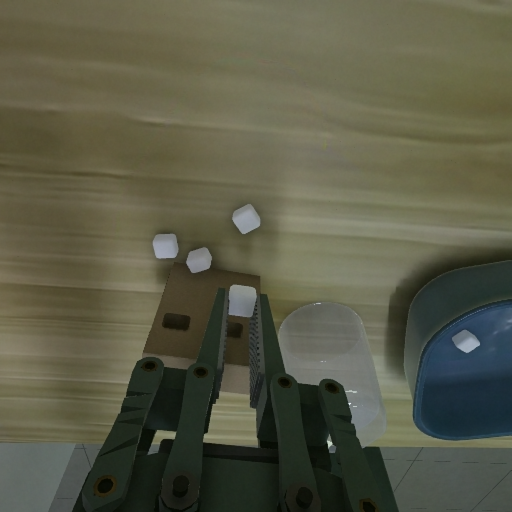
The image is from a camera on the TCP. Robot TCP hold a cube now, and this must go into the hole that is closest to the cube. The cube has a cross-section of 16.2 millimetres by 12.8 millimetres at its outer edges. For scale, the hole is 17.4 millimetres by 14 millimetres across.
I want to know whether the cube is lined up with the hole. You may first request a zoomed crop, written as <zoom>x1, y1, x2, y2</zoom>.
<zoom>180, 270, 290, 380</zoom>
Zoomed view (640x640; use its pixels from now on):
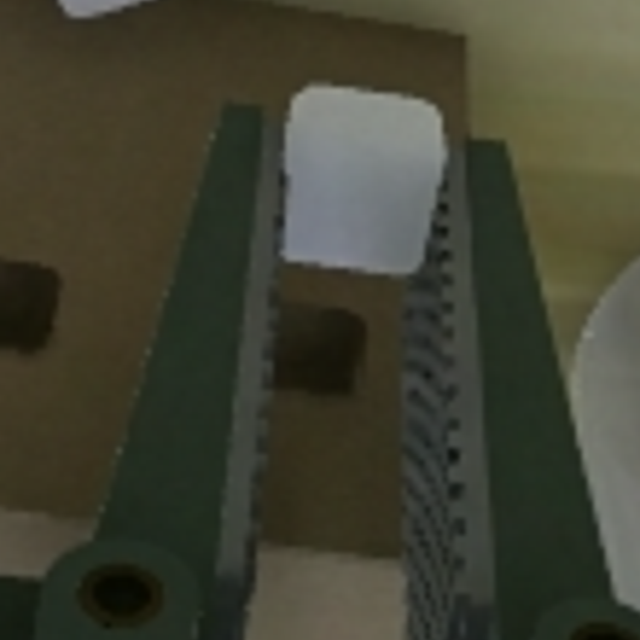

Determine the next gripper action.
Tilt the cube's tail end 2.5 deg right and 8.9 deg toward the camera, pivoting on its leading end. Move the cube 3.1 mm left and 6.4 mm away from the camera. Then slide it straight in.

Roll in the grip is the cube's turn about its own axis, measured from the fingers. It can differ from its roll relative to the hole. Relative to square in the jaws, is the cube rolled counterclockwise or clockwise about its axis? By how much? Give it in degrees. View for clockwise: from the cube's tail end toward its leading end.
0.0 deg
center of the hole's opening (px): [292, 344]
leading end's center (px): [345, 244]
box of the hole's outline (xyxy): [212, 291, 368, 401]
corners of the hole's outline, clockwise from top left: [222, 291], [368, 312], [365, 401], [212, 379]
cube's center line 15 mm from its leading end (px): [368, 123]
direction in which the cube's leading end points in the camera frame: [-0.18, 0.90, 0.39]
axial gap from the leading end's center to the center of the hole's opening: 22.5 mm
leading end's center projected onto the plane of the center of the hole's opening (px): [309, 391]
